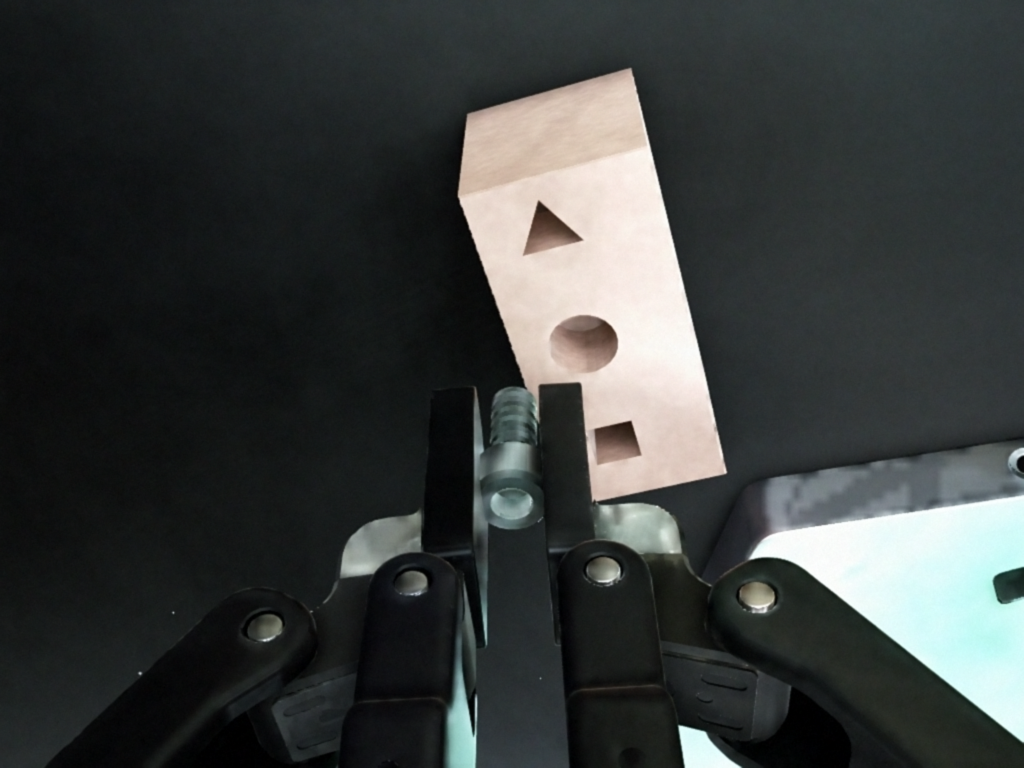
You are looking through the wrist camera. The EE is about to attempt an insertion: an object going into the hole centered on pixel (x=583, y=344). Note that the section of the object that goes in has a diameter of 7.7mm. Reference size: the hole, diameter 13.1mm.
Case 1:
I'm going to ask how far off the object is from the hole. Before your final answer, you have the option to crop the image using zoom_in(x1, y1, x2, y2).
zoom_in(340, 210, 640, 510)
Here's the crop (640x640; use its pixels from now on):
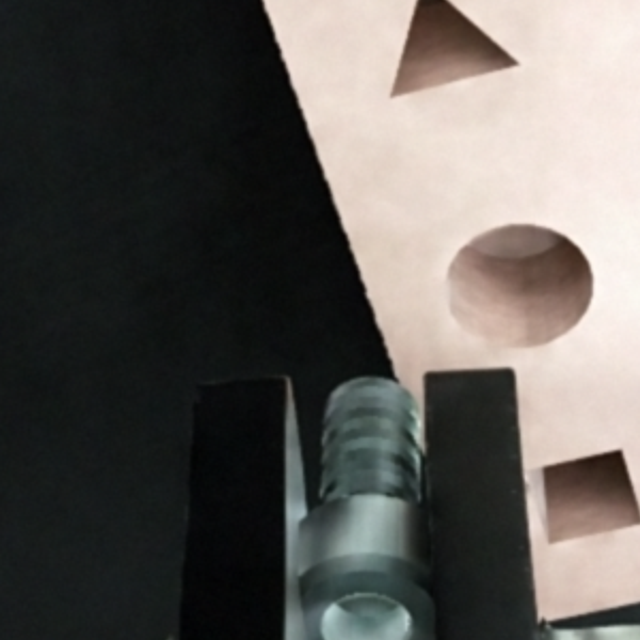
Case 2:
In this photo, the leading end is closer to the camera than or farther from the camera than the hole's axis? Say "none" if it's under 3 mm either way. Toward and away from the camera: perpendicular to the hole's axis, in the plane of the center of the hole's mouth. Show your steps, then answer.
Leading end at (371, 415), hole at (519, 287)
Gap along the axis ≈ 20.0 mm
Pushed straight in, it lands at (374, 279)
Its miss has a component of 12.1 px closer to the camera
Scale that way ≈ 9.51 px/mm
Offset = 12.1 / 9.51 = 1.3 mm
Final answer: none
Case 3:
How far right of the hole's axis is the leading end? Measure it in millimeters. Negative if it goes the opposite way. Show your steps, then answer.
Leading end at (371, 415), hole at (519, 287)
Gap along the axis ≈ 20.0 mm
Pushed straight in, it lands at (374, 279)
Its miss has a component of 144.9 px left
Scale that way ≈ 11.4 px/mm
Offset = 144.9 / 11.4 = 12.7 mm
Final answer: -12.7
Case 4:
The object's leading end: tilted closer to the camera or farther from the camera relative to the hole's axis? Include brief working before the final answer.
If it were straight, the object would be seen about 37° from end-on
It's seen about 38° from end-on
Its back end leans 38 - 37 = 1° farther from the camera, so its leading end points closer to the camera
Final answer: closer
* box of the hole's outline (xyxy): [444, 223, 594, 348]
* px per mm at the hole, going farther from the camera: 9.5
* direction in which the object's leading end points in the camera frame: [0.02, -0.61, 0.80]
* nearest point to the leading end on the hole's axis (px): (528, 423)
